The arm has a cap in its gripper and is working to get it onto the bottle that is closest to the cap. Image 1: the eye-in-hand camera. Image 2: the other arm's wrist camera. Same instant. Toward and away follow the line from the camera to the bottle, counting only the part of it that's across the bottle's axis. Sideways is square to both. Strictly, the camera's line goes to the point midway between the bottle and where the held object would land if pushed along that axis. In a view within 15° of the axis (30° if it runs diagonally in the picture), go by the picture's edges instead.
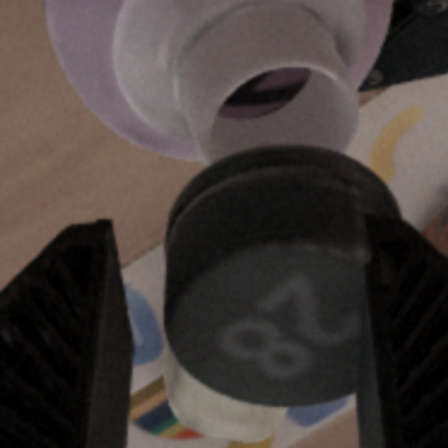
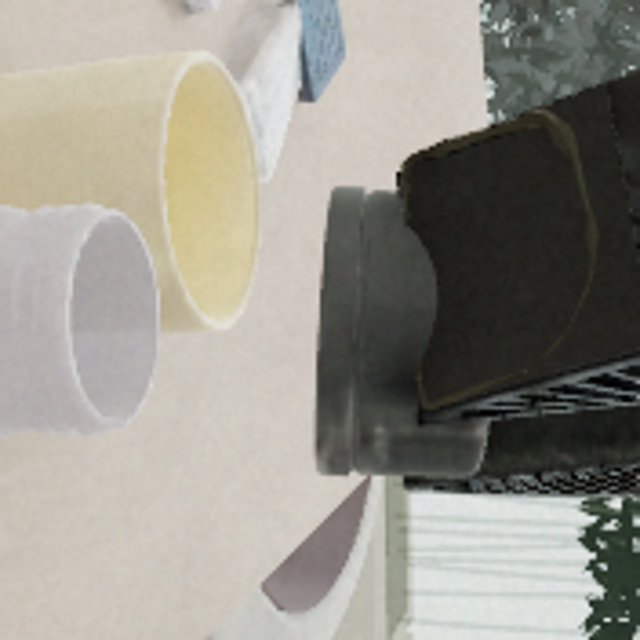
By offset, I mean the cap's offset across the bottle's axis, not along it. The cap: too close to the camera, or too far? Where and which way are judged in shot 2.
Too far
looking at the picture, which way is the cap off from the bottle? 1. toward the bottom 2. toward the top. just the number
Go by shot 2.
1
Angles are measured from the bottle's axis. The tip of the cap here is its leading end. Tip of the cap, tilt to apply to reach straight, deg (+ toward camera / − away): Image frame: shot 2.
-13.0°
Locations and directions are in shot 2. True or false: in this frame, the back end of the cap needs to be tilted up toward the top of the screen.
True
